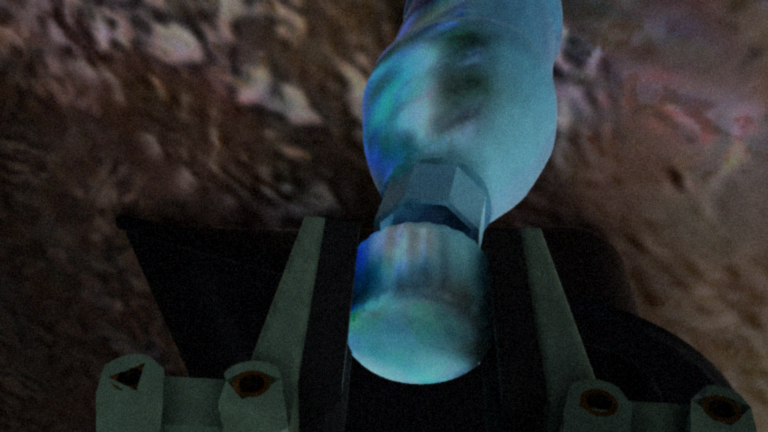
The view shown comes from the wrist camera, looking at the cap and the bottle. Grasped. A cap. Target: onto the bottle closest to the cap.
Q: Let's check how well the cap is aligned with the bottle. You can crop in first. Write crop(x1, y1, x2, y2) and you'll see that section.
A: crop(310, 140, 550, 380)
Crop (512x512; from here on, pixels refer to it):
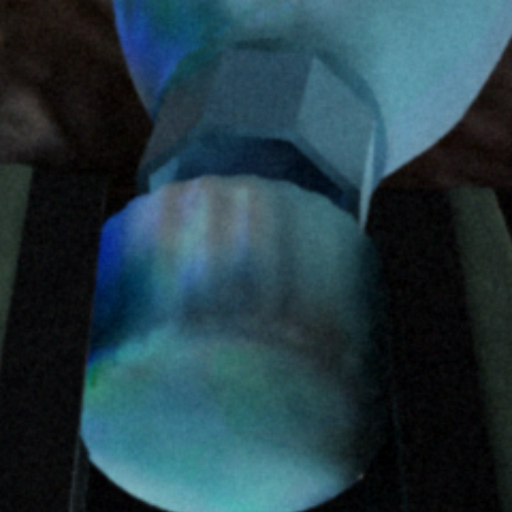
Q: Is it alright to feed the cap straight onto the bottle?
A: No. Tilt the cap's rear end 10 deg to the left and 7 deg nearer to the camera, pivoting on its leading end. Move the cap 2 mm further from the camera. Then slide it straight on.
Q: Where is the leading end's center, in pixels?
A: (232, 282)
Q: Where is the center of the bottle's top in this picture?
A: (247, 219)
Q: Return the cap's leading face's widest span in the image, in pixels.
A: 305 px
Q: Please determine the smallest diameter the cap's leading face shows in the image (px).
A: 210 px
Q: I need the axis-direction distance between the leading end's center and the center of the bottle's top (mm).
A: 14 mm
